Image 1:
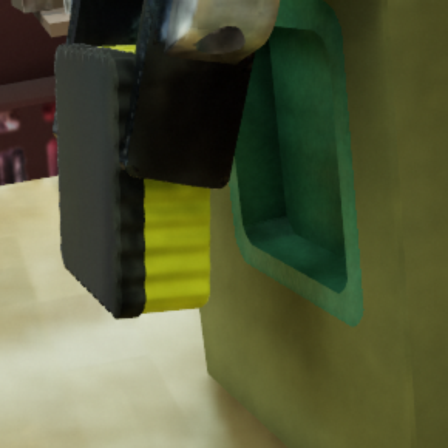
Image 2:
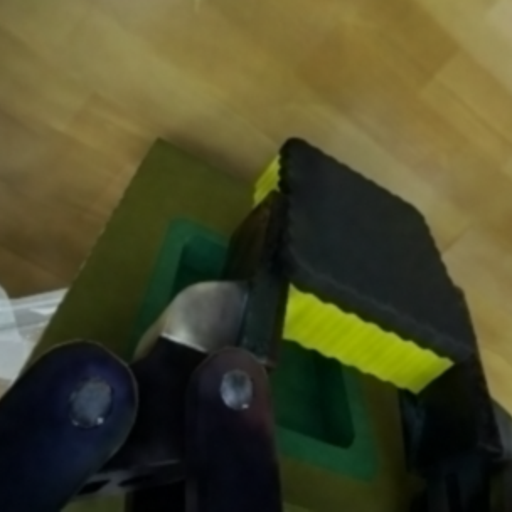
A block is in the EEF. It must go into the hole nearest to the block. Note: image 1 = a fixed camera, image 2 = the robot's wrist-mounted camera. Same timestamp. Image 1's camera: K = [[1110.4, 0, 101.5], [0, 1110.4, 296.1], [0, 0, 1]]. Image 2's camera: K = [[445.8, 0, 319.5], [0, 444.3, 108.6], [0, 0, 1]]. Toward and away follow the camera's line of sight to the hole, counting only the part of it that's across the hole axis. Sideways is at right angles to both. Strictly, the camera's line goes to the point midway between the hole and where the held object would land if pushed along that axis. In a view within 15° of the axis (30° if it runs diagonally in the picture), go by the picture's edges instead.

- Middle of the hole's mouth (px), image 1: (279, 150)
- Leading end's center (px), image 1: (171, 168)
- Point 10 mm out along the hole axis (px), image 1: (236, 159)
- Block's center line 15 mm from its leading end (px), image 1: (103, 172)
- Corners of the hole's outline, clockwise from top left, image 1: (219, 20), (327, 31), (349, 299), (244, 240)
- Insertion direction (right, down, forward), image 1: [0.95, -0.22, 0.22]
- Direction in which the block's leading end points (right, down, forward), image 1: [0.97, -0.09, 0.24]
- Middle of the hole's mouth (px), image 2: (261, 326)
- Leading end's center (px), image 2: (329, 276)
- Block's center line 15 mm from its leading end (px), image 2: (364, 239)
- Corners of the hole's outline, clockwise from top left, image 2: (187, 229), (326, 295), (359, 455), (147, 378)
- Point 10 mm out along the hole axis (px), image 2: (281, 299)
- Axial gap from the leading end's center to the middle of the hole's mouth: 22.0 mm
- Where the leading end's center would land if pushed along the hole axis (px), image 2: (284, 334)
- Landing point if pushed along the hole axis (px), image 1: (265, 148)

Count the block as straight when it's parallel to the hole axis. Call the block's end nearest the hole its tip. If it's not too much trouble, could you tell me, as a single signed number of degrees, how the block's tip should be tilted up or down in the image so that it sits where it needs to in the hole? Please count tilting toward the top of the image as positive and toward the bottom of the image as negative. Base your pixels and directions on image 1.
+8°

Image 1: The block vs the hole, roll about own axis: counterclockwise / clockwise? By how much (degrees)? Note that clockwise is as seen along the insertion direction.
Counterclockwise, 1°

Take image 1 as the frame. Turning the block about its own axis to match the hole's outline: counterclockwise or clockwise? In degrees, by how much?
Clockwise, 1°

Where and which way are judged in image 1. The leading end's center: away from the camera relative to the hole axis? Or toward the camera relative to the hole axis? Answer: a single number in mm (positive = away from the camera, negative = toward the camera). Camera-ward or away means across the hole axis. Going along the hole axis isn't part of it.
+7.4

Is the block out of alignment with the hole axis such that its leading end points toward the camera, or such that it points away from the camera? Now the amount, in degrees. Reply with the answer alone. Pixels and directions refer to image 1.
Away, 1°

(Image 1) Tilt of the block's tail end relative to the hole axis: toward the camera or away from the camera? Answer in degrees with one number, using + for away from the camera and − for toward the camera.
-1

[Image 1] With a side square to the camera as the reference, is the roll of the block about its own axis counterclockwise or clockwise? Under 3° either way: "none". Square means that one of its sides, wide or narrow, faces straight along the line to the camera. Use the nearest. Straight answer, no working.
Clockwise

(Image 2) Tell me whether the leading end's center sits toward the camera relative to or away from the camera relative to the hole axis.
Away

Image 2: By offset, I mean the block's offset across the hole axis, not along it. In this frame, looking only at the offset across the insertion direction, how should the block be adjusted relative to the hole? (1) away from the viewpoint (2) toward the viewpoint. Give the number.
2

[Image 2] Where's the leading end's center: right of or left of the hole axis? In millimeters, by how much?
Right, 6.2 mm

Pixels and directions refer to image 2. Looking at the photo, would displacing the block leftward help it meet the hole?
Yes
